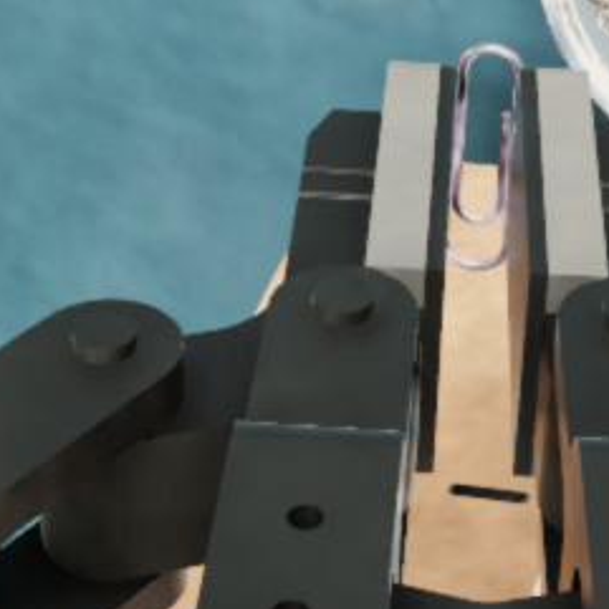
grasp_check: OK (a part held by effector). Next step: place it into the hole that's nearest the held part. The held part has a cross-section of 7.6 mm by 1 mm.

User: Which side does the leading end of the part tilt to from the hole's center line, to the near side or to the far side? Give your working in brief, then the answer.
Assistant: If it were straight, the part would be seen about 53° from end-on
It's seen about 49° from end-on
Its tail end leans 53 - 49 = 4° to the near side, so its leading end points to the far side
=> Far side
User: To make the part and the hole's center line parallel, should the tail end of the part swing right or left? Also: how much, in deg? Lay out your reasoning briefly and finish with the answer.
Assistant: Leading end at (473, 268)
20 mm back along its center line: (483, 116)
If it were straight, that would be at (463, 107)
The difference has a component of 19.8 px right
At about 10.08 px/mm, that's 19.8 / 10.08 = 2.0 mm
Its tail end leans asin(2.0 / 20) = 6° that way, so its leading end points left
=> Left, 6°
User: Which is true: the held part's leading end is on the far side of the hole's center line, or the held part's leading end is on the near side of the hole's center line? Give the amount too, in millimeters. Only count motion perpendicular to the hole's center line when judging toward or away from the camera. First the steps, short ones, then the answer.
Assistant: Leading end at (473, 268), hole at (488, 493)
Gap along the axis ≈ 28.5 mm
Pushed straight in, it lands at (485, 473)
Its miss has a component of 19.7 px to the far side
Scale that way ≈ 6.15 px/mm
Offset = 19.7 / 6.15 = 3.2 mm
=> Far side, 3.2 mm
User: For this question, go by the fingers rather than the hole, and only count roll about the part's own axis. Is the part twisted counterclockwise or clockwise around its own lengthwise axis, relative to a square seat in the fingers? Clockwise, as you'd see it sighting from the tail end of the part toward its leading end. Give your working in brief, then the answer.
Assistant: Across its leading end, its midline runs from (444, 264) to (501, 273)
Square in the fingers, that would run from (444, 267) to (501, 270)
So it's rolled about 8° clockwise
=> Clockwise
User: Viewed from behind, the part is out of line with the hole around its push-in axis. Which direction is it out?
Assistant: Counterclockwise
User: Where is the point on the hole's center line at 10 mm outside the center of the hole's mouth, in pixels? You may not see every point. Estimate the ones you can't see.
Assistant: (484, 424)
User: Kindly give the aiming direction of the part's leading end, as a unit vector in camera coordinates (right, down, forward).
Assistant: [-0.06, 0.79, 0.61]
